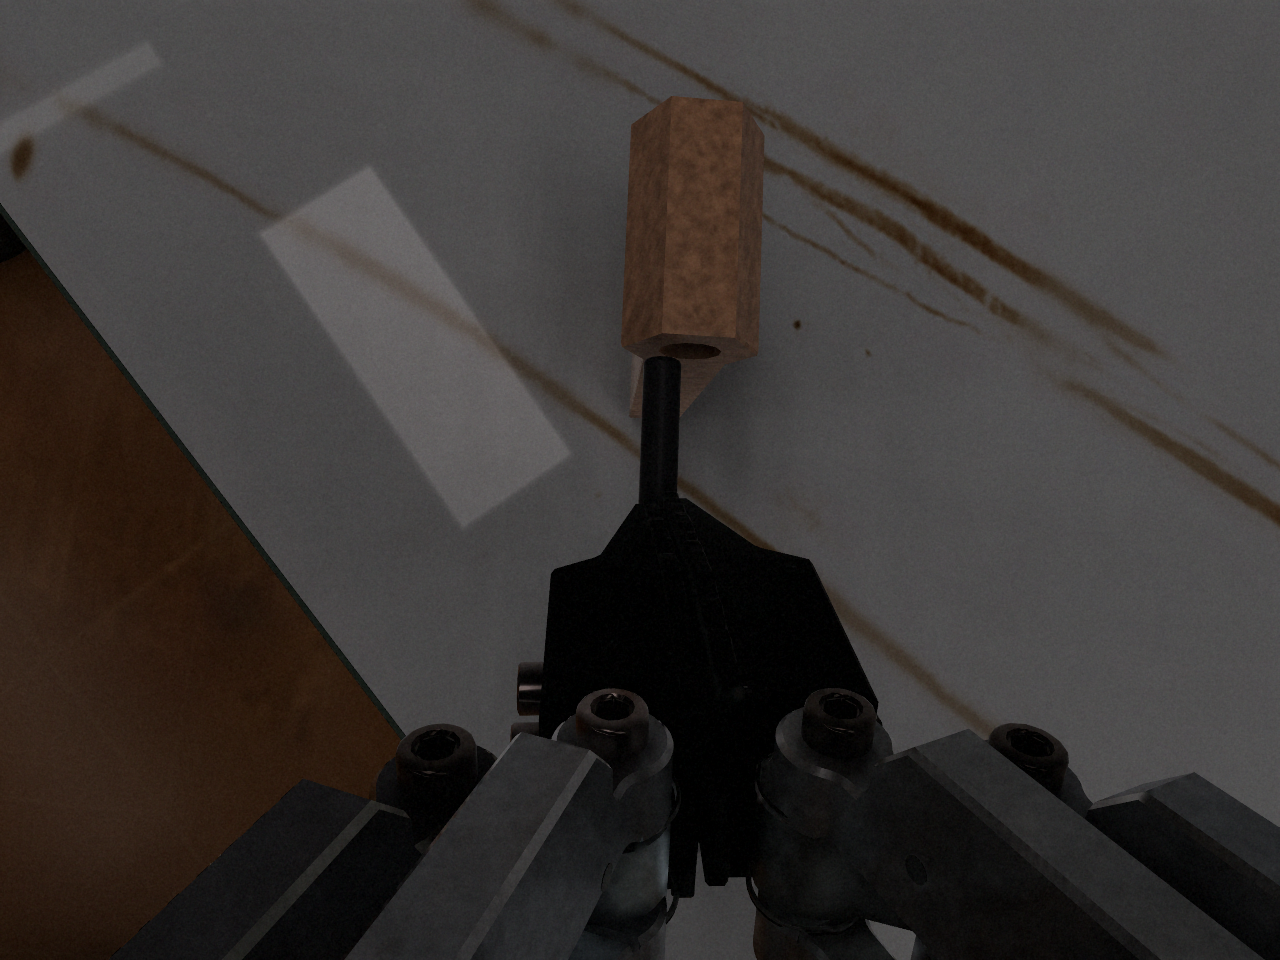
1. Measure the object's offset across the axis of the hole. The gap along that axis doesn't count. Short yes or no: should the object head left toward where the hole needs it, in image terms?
No
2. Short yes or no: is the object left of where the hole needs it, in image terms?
Yes
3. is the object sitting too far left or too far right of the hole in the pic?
too far left
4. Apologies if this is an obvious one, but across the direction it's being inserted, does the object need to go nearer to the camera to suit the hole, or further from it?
further
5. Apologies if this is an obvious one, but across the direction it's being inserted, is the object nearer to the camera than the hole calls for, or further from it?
nearer
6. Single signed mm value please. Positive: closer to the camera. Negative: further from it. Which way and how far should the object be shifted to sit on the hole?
-3.1
